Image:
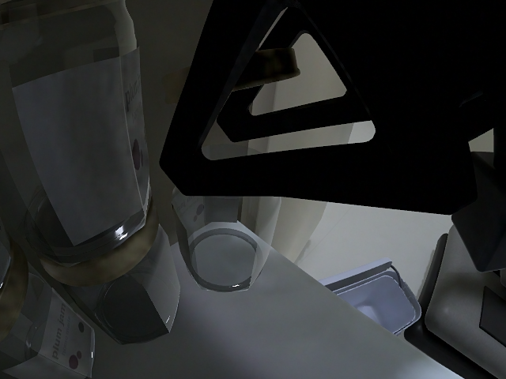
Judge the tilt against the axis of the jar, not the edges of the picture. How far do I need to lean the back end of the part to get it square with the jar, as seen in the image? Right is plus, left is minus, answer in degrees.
16°
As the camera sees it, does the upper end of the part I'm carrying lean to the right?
No
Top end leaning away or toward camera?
away
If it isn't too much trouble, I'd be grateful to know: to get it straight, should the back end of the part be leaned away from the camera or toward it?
Toward
